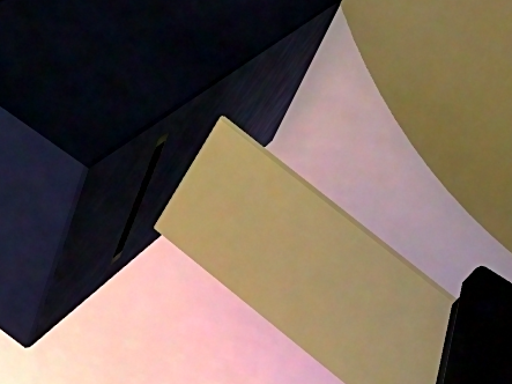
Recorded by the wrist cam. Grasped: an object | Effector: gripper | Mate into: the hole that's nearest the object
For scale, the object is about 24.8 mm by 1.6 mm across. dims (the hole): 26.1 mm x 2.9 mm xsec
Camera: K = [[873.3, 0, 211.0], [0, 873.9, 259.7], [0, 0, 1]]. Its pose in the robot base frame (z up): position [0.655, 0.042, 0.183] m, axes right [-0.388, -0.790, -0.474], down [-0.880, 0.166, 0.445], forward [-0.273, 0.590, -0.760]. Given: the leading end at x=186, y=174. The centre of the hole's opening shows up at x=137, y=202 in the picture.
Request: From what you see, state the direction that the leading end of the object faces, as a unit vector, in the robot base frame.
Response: [0.82, 0.57, 0.01]
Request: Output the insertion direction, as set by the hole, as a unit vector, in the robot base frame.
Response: [0.77, 0.64, 0.00]
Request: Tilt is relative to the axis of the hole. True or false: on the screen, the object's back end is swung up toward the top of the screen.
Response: False
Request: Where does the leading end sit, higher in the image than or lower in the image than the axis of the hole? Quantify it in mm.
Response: Higher, 8.5 mm
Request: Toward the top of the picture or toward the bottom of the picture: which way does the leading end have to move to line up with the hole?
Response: Down
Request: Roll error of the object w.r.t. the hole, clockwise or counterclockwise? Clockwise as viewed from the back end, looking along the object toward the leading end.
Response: Clockwise
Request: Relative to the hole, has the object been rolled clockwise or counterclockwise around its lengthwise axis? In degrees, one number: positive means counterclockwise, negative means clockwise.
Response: -5.5
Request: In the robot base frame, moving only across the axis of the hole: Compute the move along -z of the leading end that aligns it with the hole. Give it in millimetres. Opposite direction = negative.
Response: -1.9
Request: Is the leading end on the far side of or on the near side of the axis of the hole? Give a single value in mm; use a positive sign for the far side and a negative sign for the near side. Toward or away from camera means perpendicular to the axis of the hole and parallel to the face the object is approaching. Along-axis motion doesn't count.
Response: -4.2
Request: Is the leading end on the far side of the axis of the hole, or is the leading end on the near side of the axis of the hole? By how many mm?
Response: Near side, 4.2 mm
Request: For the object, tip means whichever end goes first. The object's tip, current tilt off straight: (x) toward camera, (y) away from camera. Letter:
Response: x
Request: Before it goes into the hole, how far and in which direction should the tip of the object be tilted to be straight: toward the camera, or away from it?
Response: 3.4° away from the camera
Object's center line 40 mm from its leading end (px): x=379, y=328
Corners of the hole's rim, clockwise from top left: x=155, y=147, x=165, y=140, x=122, y=250, x=112, y=258
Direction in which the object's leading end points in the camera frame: [-0.77, -0.63, 0.11]
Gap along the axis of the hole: 5.3 mm
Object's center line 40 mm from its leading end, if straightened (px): x=391, y=314
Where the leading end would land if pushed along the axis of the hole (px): x=160, y=156
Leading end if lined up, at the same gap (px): x=162, y=219
